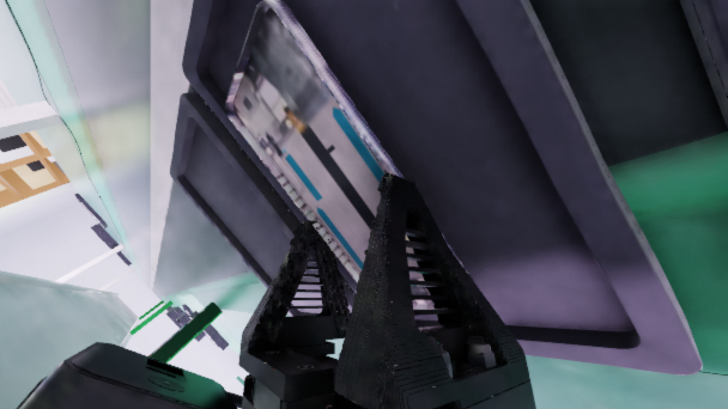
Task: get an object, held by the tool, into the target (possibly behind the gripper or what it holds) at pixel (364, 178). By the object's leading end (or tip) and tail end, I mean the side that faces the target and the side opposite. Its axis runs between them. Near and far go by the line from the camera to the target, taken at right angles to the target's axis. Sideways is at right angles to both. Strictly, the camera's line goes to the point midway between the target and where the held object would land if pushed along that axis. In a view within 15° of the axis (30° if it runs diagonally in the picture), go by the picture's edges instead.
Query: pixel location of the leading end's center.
(346, 192)

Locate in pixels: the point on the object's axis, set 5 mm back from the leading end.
(341, 197)

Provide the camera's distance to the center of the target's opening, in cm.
13.1 cm

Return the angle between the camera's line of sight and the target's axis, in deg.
43°

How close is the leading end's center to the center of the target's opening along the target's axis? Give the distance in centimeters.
0.24 cm

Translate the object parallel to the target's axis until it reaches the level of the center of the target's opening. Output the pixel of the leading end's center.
(348, 190)

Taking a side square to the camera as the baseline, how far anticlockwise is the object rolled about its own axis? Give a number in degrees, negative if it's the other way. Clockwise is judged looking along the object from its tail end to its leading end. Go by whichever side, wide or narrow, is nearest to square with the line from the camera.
-7

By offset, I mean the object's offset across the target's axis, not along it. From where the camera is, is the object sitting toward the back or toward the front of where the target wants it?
back

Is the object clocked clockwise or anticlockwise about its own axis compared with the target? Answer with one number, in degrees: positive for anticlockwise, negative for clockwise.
0

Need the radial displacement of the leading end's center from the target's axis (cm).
1.50 cm
